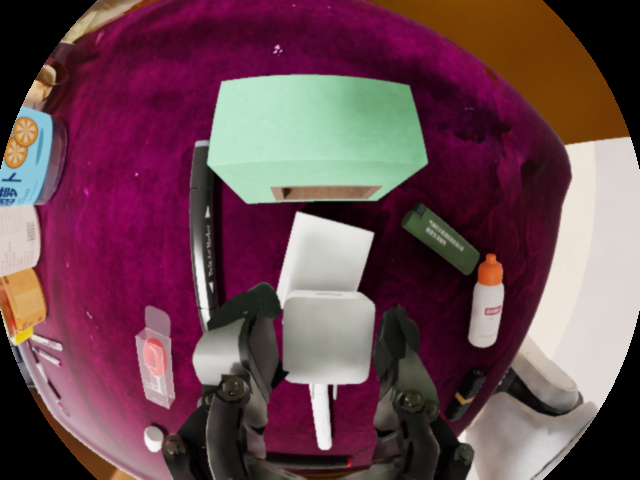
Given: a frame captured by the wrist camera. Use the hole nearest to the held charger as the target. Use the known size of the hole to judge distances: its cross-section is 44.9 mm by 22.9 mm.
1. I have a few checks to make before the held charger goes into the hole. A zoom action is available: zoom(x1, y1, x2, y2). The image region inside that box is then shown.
zoom(150, 100, 500, 450)
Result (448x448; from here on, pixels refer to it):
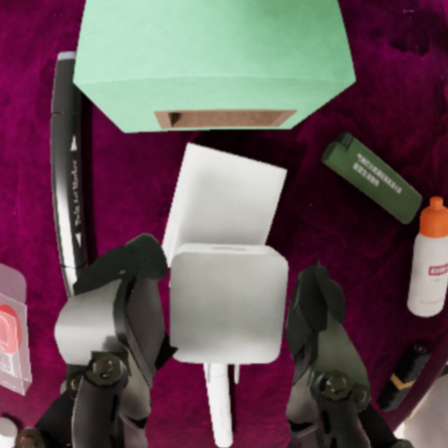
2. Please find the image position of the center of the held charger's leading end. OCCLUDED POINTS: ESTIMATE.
(229, 248)
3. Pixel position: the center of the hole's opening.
(224, 119)
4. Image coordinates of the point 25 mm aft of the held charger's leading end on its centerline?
(226, 306)
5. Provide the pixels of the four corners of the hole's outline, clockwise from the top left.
(167, 112), (284, 111), (269, 125), (172, 127)
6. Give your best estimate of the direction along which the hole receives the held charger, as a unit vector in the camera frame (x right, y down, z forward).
[-0.04, -1.00, 0.06]
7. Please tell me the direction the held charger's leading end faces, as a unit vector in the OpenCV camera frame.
[0.04, -1.00, 0.07]
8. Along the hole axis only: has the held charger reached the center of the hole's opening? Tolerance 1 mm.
no
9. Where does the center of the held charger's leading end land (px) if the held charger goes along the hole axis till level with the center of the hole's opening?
(223, 118)
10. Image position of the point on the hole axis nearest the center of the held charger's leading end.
(229, 248)
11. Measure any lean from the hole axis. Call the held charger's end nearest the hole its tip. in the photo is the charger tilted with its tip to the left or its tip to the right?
right
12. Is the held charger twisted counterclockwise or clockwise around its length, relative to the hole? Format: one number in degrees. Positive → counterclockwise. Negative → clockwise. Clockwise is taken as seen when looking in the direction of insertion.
+4
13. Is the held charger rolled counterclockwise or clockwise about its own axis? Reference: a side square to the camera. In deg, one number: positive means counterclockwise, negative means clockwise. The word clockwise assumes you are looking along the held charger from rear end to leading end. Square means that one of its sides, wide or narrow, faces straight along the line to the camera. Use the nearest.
-4
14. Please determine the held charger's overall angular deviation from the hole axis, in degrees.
5
